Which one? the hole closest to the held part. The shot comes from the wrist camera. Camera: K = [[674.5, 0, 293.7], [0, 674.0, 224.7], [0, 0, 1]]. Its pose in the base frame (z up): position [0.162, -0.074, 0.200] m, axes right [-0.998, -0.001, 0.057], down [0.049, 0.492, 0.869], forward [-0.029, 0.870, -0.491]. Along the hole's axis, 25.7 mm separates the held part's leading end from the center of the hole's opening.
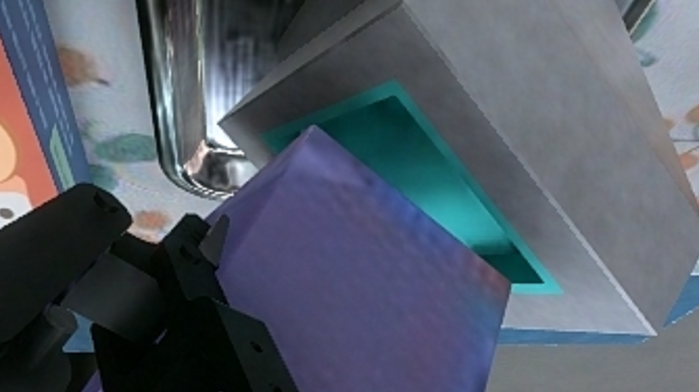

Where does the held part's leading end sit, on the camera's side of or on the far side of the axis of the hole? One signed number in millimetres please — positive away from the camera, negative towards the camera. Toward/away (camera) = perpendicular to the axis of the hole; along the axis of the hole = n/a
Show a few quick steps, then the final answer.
Leading end at (339, 251), hole at (394, 205)
Gap along the axis ≈ 25.7 mm
Pushed straight in, it lands at (388, 192)
Its miss has a component of 6.0 px towards the camera
Scale that way ≈ 1.61 px/mm
Offset = 6.0 / 1.61 = 3.7 mm
=> -3.7
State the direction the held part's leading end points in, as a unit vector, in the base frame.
[-0.43, 0.19, -0.88]
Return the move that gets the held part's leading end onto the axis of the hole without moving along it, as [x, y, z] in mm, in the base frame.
[-2.2, 4.6, 1.9]
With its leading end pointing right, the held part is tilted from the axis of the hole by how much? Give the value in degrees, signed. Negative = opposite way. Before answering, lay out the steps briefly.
Leading end at (339, 251)
30 mm back along its center line: (300, 331)
If it were straight, that would be at (275, 327)
The difference has a component of 22.1 px right
At about 3.69 px/mm, that's 22.1 / 3.69 = 6.0 mm
Its back end leans asin(6.0 / 30) = 12° that way, so its leading end points left
=> -12
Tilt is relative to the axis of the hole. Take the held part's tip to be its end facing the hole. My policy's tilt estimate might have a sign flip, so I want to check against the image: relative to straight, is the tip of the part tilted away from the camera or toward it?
The tip is tilted away from the camera.
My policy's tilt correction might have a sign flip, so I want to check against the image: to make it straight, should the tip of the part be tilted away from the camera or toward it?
The tip should be tilted toward the camera.
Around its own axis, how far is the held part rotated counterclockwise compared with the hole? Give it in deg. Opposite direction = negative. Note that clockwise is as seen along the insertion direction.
9
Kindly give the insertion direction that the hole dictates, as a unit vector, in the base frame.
[-0.66, 0.00, -0.75]
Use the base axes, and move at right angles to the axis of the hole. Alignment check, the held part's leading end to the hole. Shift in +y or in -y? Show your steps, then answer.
Move right ≈ 3.9 mm, along [-0.73, 0.24, 0.64]
Move away from the camera ≈ 3.7 mm, along [0.18, 0.97, -0.16]
y: 3.9 × 0.24 + 3.7 × 0.97 = 4.5 mm
=> +y
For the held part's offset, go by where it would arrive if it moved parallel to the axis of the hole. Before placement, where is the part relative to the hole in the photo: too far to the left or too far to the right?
It's too far to the left.
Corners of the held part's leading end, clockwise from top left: (303, 112), (514, 282), (365, 350), (196, 225)
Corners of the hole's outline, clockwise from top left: (271, 142), (387, 84), (545, 283), (399, 287)
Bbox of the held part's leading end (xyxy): [196, 112, 514, 350]
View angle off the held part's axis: 53 degrees
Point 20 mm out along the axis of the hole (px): (357, 250)
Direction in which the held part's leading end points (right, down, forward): [0.38, -0.69, 0.61]
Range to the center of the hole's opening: 21.4 cm
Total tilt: 18 degrees
